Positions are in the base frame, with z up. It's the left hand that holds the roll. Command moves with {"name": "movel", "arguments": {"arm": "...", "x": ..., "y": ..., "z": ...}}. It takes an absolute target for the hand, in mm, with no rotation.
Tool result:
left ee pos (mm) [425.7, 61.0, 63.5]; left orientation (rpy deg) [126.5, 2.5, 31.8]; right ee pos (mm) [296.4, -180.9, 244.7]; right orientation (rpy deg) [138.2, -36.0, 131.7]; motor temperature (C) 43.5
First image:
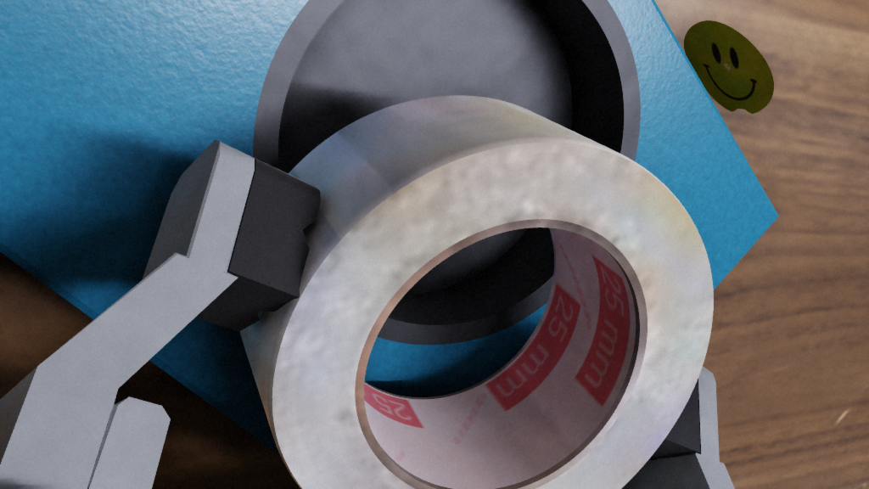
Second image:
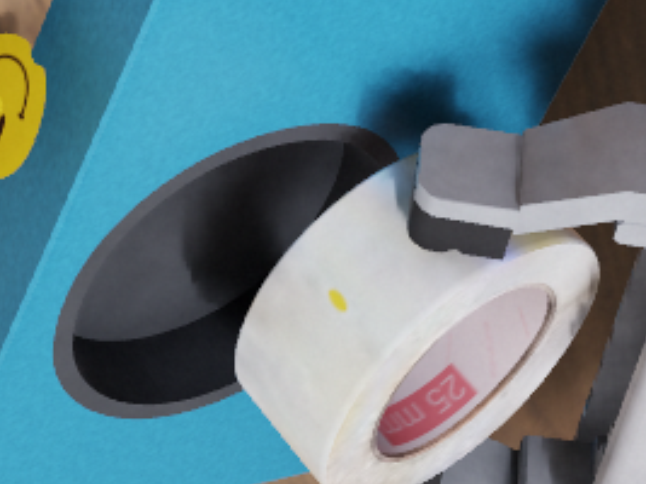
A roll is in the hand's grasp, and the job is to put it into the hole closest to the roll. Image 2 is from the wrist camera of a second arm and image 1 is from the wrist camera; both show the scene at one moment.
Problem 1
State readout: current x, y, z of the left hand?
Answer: [425.7, 61.0, 63.5]
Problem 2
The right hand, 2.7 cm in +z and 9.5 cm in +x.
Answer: {"name": "movel", "arguments": {"arm": "right", "x": 391.4, "y": -180.9, "z": 271.7}}
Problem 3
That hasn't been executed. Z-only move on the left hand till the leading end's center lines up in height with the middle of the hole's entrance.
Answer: {"name": "movel", "arguments": {"arm": "left", "x": 425.7, "y": 61.0, "z": 52.3}}
